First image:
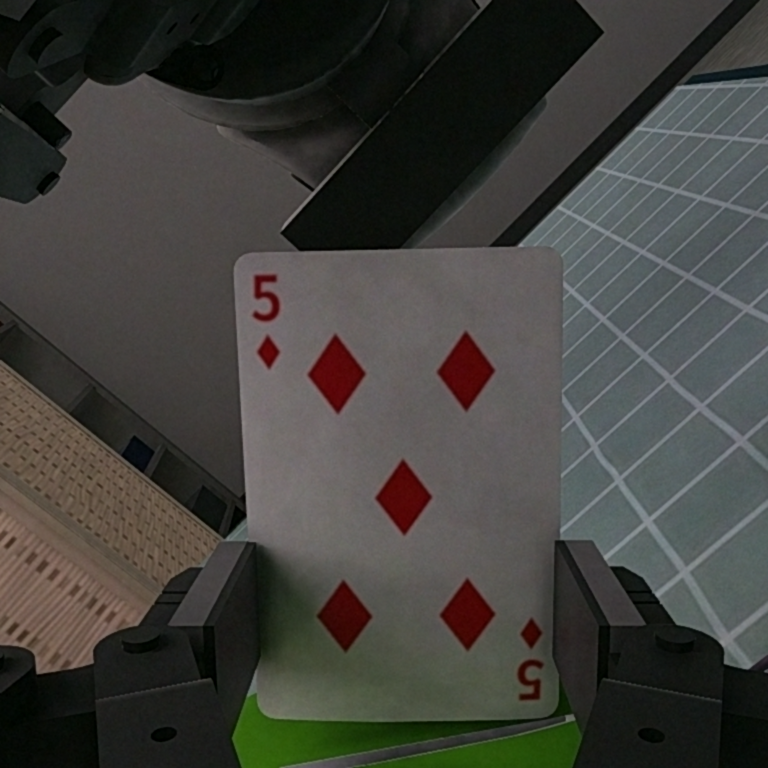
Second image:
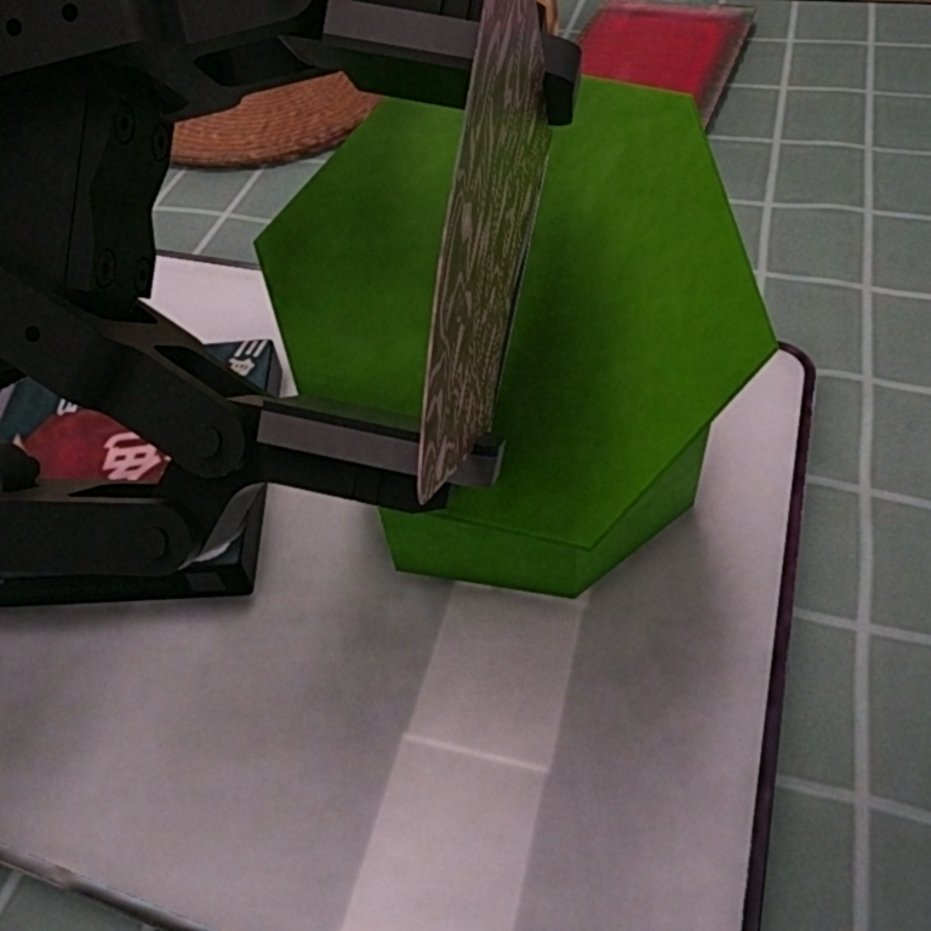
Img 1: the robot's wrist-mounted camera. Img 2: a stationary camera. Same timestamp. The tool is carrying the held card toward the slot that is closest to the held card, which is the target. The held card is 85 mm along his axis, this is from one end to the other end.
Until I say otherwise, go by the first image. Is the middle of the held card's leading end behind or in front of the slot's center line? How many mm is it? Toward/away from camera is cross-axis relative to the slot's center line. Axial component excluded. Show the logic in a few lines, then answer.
The first image: leading end at [407, 719], slot at [412, 750]
The second image: leading end at [516, 288], slot at [508, 293]
Let g be the gap along the axis, d the offset away from the first image's camera, and s the offset to the right in the first image
s ≈ 0.3 mm
In the first image it looks 5.2 mm out along the axis: 0.84 g + 0.54 d = 5.2
In the second image it looks 1.5 mm across the axis (right is positive): 0.98 d - 0.19 s = 1.5
Solving: g = 5.2 mm, d = 1.6 mm
Answer: 1.6 mm behind

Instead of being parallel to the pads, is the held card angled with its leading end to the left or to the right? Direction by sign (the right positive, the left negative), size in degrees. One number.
0

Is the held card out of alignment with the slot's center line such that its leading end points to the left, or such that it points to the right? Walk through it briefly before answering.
Leading end at [407, 719]
50 mm back along its center line: [402, 455]
If it were straight, that would be at [349, 460]
The difference has a component of 52.4 px to the right
At about 5.75 px/mm, that's 52.4 / 5.75 = 9.1 mm
Its tail end leans asin(9.1 / 50) = 10° that way, so its leading end points to the left
Answer: Left

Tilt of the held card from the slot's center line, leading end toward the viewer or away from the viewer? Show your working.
If it were straight, the held card would be seen about 59° from end-on
It's seen about 58° from end-on
Its tail end leans 59 - 58 = 1° toward the viewer, so its leading end points away from the viewer
Answer: Away
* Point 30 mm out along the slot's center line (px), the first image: [378, 598]
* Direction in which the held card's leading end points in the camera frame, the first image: [0.02, 0.99, 0.17]
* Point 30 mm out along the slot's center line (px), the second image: [503, 243]
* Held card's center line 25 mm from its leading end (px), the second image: [506, 274]
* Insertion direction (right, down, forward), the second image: [0.08, 0.06, 1.00]
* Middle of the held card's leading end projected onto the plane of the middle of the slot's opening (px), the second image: [516, 295]
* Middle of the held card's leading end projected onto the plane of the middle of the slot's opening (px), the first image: [412, 744]

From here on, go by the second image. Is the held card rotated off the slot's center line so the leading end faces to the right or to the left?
Right

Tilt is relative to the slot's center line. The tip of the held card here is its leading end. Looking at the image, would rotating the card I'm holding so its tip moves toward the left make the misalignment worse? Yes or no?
No

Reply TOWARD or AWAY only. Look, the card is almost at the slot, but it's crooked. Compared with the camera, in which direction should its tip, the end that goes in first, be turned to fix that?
TOWARD

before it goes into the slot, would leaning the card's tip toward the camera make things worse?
no
